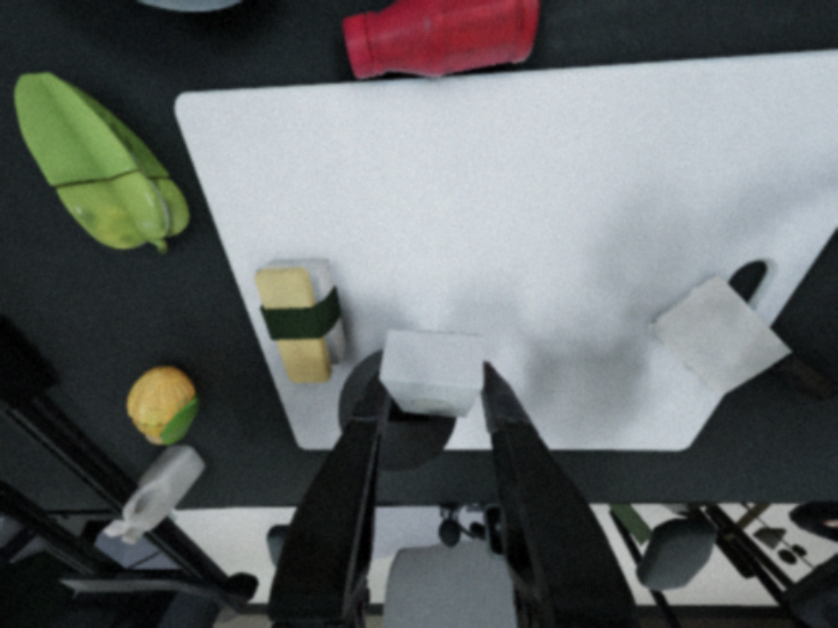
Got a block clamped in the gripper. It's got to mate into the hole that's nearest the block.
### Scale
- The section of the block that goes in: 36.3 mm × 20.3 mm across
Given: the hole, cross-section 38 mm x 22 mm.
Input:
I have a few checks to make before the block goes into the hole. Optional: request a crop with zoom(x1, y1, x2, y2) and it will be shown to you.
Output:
zoom(310, 270, 560, 520)
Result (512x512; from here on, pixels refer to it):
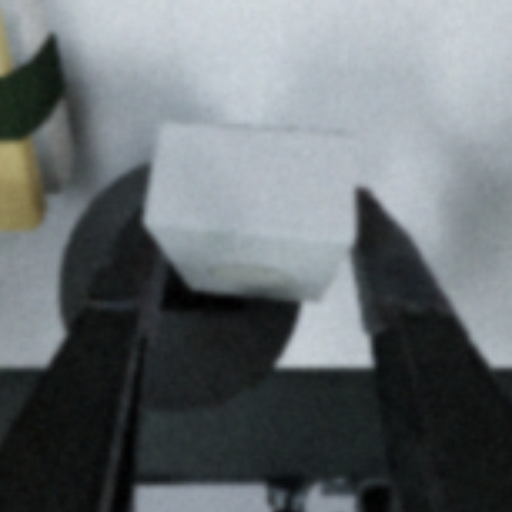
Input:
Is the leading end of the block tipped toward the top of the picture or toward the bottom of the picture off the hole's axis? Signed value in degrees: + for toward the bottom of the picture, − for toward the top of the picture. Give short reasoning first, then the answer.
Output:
Leading end at (257, 259)
50 mm back along its center line: (253, 208)
If it were straight, that would be at (254, 206)
The difference has a component of 1.6 px toward the bottom of the picture
At about 4.75 px/mm, that's 1.6 / 4.75 = 0.3 mm
Its tail end leans asin(0.3 / 50) = 0° that way
Answer: 0
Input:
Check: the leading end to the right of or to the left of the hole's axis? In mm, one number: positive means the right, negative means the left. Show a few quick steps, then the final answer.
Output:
Leading end at (257, 259), hole at (180, 270)
Gap along the axis ≈ 7.1 mm
Pushed straight in, it lands at (257, 265)
Its miss has a component of 77.2 px to the right
Scale that way ≈ 3.38 px/mm
Offset = 77.2 / 3.38 = 22.8 mm
Answer: +22.8
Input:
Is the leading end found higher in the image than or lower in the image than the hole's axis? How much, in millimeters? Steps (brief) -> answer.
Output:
Leading end at (257, 259), hole at (180, 270)
Gap along the axis ≈ 7.1 mm
Pushed straight in, it lands at (257, 265)
Its miss has a component of 4.4 px toward the top of the picture
Scale that way ≈ 3.48 px/mm
Offset = 4.4 / 3.48 = 1.3 mm
Answer: 1.3 mm higher
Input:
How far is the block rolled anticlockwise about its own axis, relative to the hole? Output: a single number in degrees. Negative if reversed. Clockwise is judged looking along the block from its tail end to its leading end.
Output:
-6
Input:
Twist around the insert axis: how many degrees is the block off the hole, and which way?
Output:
6°, clockwise
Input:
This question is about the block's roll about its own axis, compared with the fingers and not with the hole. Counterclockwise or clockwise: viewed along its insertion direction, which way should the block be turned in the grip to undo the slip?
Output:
It should be turned counterclockwise in the grip.
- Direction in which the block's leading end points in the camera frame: [0.07, 0.48, 0.88]
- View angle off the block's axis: 12 degrees
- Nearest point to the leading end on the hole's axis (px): (176, 265)
